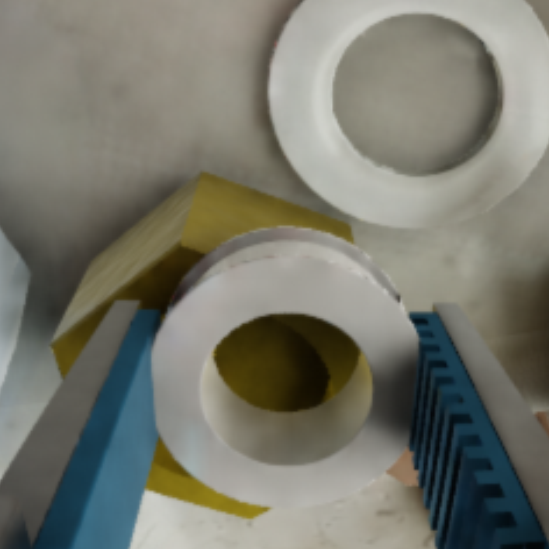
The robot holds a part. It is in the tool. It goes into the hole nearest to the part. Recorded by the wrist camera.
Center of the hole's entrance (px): (219, 402)
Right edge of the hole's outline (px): (333, 409)
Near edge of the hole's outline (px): (223, 305)
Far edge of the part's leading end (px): (277, 451)
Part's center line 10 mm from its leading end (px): (286, 375)
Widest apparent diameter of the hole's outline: 226 px
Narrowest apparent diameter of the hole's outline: 177 px
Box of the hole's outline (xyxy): [107, 305, 333, 482]
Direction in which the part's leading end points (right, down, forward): [0.00, -0.33, 0.95]
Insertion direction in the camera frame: [0.00, -0.50, 0.87]
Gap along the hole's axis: 4.0 mm
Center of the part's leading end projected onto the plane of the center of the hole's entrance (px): (286, 331)
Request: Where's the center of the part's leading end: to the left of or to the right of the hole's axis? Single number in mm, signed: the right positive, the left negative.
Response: 9.8
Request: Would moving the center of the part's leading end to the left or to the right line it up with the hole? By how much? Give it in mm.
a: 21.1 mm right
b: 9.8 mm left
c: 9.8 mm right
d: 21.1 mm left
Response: b
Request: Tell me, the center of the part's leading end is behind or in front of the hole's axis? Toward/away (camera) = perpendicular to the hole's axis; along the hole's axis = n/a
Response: In front
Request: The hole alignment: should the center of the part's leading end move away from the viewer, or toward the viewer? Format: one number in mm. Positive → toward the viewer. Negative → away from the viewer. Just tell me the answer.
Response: -14.8
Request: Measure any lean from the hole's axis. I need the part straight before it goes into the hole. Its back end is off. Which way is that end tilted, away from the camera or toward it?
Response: Toward the camera.
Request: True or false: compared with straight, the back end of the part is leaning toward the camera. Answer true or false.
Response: true
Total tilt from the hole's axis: 10.7°
